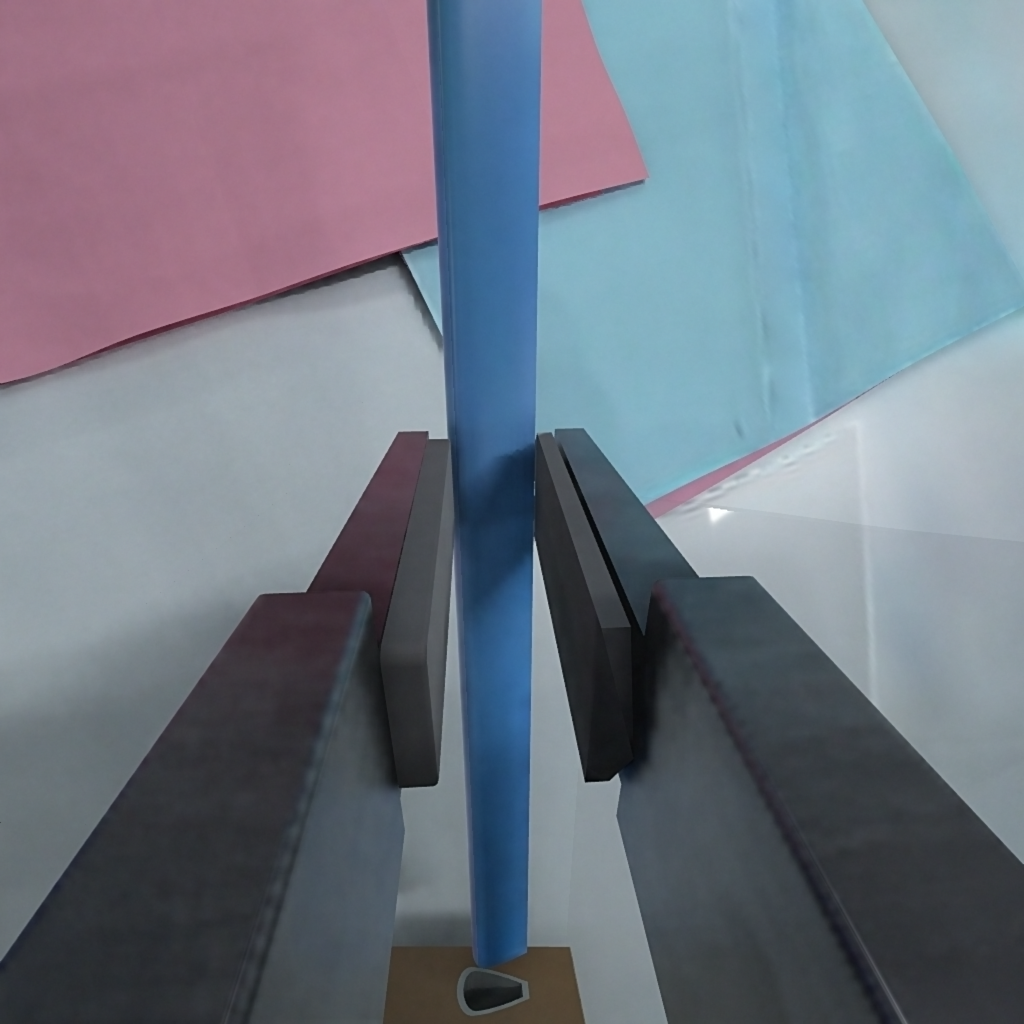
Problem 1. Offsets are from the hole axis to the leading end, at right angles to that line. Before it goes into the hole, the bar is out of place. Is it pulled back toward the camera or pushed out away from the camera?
Pulled back
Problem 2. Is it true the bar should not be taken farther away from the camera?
No
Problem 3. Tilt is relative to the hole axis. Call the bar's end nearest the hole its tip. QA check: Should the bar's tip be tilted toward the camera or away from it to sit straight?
The tip should be tilted 14° toward the camera.
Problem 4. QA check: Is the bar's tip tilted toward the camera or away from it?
The tip is tilted 14° away from the camera.
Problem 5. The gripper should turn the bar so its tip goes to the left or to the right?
So the tip goes to the left.
